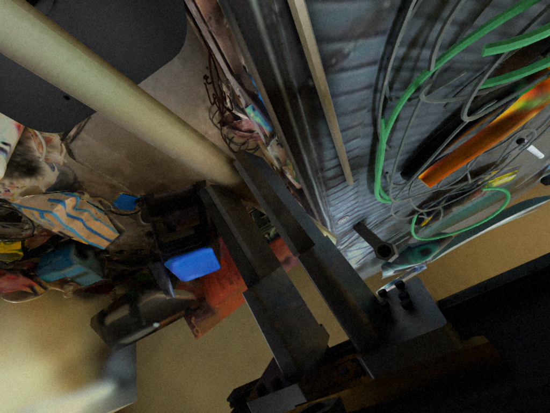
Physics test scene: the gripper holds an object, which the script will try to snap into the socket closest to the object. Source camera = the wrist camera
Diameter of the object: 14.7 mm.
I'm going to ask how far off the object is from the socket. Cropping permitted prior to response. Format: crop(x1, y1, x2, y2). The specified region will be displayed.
crop(290, 180, 410, 300)
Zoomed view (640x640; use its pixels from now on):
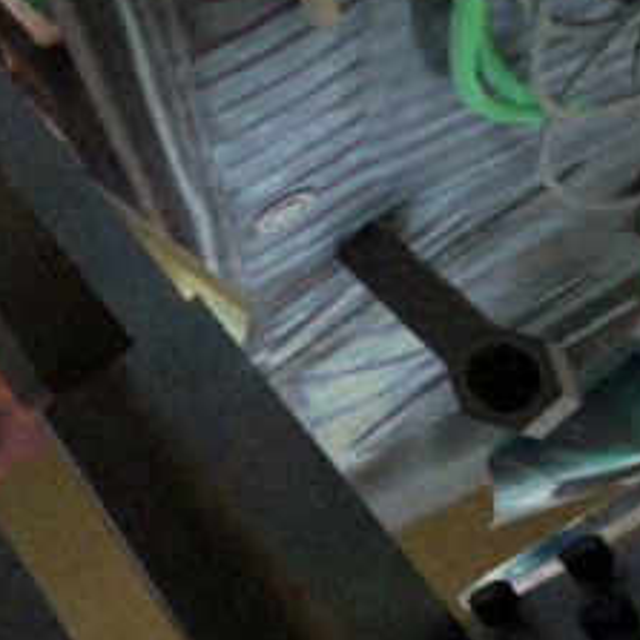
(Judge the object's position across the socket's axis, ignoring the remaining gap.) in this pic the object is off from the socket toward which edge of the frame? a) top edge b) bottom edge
b
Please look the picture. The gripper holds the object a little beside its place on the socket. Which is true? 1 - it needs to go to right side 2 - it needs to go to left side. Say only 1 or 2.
1
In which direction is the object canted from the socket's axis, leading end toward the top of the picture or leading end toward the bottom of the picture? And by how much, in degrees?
Hard to tell from this view: somewhere between 3° up and 42° down. A closer look or another angle would help.
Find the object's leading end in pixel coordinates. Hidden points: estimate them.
(203,326)
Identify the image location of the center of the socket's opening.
(501,377)
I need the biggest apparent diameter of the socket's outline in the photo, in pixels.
77 px
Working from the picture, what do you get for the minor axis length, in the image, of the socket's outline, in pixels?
67 px
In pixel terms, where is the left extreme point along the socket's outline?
(464,379)
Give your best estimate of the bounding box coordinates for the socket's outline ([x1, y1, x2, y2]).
[465, 343, 539, 412]
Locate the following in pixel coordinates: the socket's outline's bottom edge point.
(507,412)
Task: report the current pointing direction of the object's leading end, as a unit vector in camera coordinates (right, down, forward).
[0.63, 0.43, 0.65]
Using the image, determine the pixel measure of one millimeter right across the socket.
4.7
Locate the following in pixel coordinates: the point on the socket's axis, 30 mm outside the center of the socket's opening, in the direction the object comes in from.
(470,365)
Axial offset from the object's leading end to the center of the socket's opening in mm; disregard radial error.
Can't tell exactly from nearly end-on: about 126 to 157 mm. A side view would help.
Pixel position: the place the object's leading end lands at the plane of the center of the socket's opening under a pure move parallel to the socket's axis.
(439,393)
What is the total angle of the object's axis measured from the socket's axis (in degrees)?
12°
